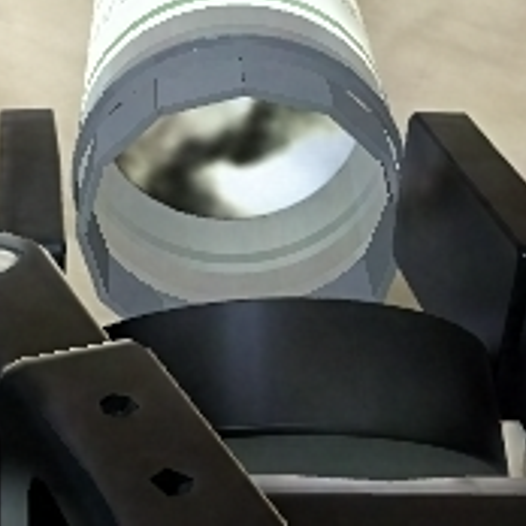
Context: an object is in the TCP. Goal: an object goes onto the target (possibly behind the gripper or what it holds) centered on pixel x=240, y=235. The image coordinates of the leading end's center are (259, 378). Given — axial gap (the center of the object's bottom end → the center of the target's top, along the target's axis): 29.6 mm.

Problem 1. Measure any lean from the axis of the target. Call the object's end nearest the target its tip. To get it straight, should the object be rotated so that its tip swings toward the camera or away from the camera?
Away from the camera
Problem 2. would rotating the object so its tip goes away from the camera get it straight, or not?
yes
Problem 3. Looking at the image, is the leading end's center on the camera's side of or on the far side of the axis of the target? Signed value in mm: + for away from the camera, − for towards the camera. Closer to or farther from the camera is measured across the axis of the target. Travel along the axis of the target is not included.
0
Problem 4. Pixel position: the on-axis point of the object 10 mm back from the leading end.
(268, 465)
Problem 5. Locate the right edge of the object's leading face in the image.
(489, 364)
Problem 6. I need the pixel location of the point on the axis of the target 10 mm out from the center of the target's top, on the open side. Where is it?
(245, 278)
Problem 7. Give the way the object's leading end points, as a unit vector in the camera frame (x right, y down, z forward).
[0.01, -0.86, 0.51]
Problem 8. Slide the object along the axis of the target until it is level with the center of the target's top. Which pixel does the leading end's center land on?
(242, 234)
